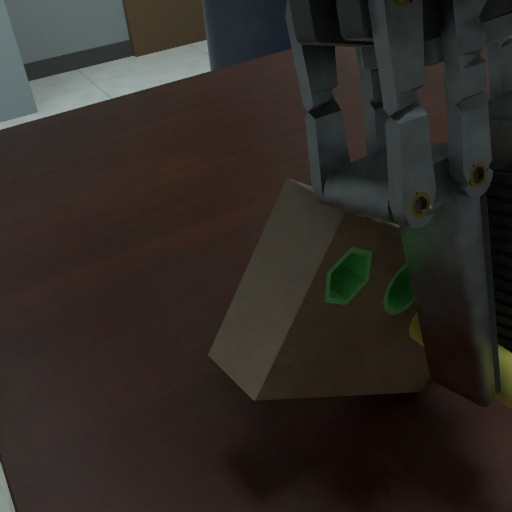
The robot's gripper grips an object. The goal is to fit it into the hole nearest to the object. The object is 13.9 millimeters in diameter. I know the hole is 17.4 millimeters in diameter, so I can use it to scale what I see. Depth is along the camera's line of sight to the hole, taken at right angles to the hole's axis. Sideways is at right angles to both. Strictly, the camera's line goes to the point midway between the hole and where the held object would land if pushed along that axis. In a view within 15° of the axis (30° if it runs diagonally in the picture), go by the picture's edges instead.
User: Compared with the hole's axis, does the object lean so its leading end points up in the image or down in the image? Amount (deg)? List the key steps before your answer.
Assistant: Leading end at (419, 318)
30 mm back along its center line: (494, 368)
If it were straight, that would be at (495, 367)
The difference has a component of 1.9 px down in the image
At about 3.26 px/mm, that's 1.9 / 3.26 = 0.6 mm
Its back end leans asin(0.6 / 30) = 1° that way, so its leading end points up in the image
=> Up, 1°
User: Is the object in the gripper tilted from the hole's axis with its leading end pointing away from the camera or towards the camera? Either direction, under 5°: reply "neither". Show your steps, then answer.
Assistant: Leading end at (419, 318)
30 mm back along its center line: (494, 368)
If it were straight, that would be at (495, 367)
The difference has a component of 0.2 px towards the camera
At about 1.15 px/mm, that's 0.2 / 1.15 = 0.2 mm
Its back end leans asin(0.2 / 30) = 0° that way
=> neither
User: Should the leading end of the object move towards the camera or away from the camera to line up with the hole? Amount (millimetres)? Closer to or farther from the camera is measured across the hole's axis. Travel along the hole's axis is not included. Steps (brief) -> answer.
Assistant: Leading end at (419, 318), hole at (405, 287)
Gap along the axis ≈ 6.9 mm
Pushed straight in, it lands at (403, 308)
Its miss has a component of 9.9 px away from the camera
Scale that way ≈ 1.43 px/mm
Offset = 9.9 / 1.43 = 6.9 mm
=> Towards, 6.9 mm
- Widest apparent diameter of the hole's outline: 51 px
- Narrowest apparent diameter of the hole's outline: 26 px
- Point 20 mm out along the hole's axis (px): (454, 317)
